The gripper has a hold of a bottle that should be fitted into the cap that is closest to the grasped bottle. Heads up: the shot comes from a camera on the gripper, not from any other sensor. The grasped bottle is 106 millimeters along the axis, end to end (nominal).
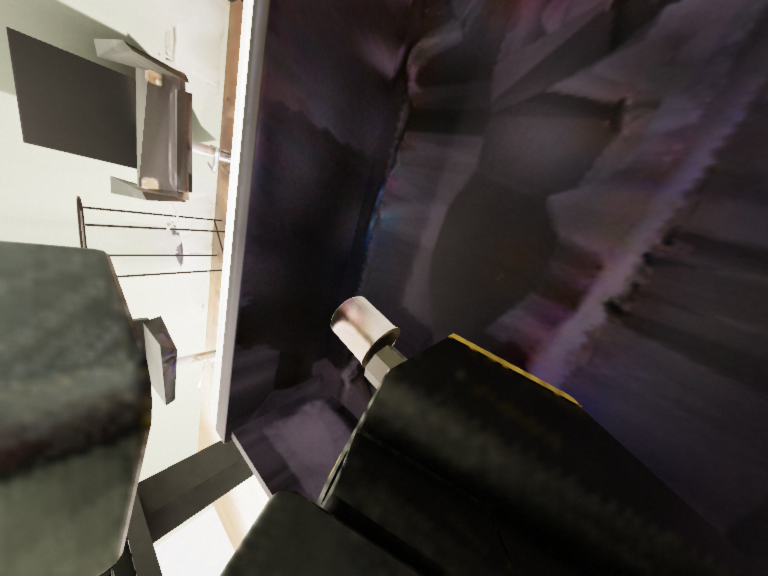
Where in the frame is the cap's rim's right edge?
(396,332)
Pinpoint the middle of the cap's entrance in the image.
(381,347)
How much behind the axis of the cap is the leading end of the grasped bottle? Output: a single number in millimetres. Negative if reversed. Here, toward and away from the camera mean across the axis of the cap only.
-1.7
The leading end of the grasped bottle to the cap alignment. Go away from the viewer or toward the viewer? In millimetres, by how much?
1.7 mm away
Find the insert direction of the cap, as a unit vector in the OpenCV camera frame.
[-0.68, -0.59, 0.44]
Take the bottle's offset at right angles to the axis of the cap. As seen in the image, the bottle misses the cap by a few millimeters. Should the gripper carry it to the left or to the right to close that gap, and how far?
To the right, 4.7 mm
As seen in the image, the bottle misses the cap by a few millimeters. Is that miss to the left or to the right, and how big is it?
To the left, 4.7 mm
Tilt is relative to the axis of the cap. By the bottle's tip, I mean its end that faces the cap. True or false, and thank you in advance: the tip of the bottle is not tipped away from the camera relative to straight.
False
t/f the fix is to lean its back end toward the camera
false
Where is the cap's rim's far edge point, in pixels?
(385,352)
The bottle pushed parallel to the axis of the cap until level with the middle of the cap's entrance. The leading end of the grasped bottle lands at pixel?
(373,354)
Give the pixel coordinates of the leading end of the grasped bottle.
(378,360)
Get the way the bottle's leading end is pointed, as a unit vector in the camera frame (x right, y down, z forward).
[-0.68, -0.52, 0.51]
